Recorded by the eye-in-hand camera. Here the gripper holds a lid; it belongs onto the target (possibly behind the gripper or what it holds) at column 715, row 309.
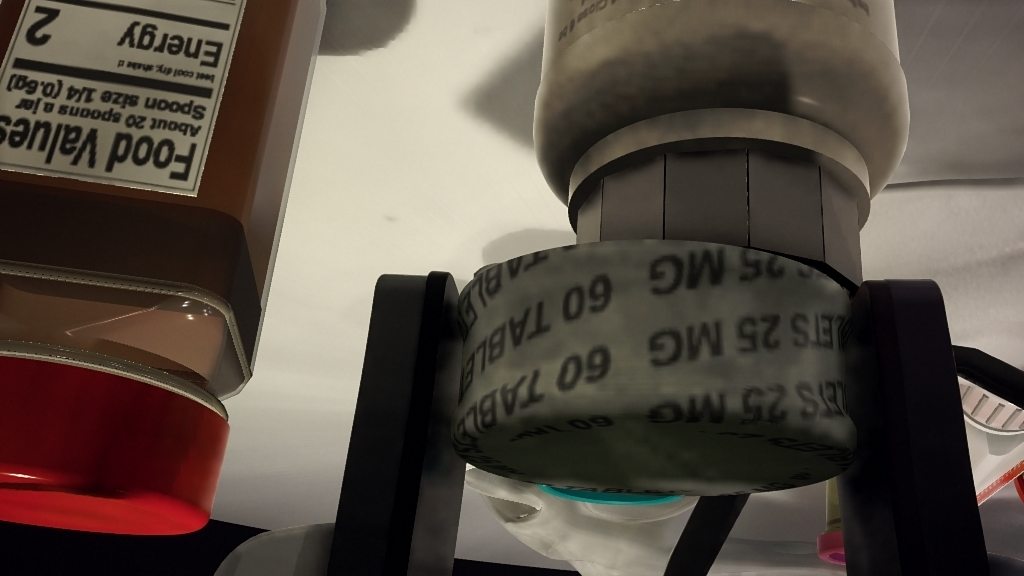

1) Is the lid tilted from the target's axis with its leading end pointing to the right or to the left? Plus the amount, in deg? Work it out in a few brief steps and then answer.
Leading end at (648,318)
10 mm back along its center line: (647,413)
If it were straight, that would be at (646,412)
The difference has a component of 1.3 px to the right
At about 10.21 px/mm, that's 1.3 / 10.21 = 0.1 mm
Its back end leans asin(0.1 / 10) = 1° that way, so its leading end points to the left
Final answer: Left, 1°
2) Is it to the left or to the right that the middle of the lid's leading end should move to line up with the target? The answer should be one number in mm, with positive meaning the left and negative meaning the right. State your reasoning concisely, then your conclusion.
Leading end at (648,318), target at (715,309)
Gap along the axis ≈ 7.7 mm
Pushed straight on, it lands at (650,252)
Its miss has a component of 65.0 px to the left
Scale that way ≈ 9.02 px/mm
Offset = 65.0 / 9.02 = 7.2 mm
Final answer: -7.2
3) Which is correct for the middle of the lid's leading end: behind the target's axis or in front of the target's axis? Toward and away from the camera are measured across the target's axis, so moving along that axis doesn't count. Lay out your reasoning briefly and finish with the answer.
Leading end at (648,318), target at (715,309)
Gap along the axis ≈ 7.7 mm
Pushed straight on, it lands at (650,252)
Its miss has a component of 56.7 px toward the viewer
Scale that way ≈ 3.72 px/mm
Offset = 56.7 / 3.72 = 15.2 mm
Final answer: In front
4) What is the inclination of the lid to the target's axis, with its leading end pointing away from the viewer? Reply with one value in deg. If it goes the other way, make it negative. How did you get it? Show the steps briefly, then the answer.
If it were straight, the lid would be seen about 67° from end-on
It's seen about 70° from end-on
Its back end leans 70 - 67 = 3° away from the viewer, so its leading end points toward the viewer
Final answer: -3
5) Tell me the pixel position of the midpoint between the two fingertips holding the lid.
(648,298)
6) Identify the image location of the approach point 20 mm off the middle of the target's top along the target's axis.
(716,475)
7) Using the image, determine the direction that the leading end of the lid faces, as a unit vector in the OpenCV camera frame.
[0.06, -0.93, 0.36]
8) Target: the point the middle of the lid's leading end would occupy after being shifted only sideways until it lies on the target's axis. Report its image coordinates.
(715,370)
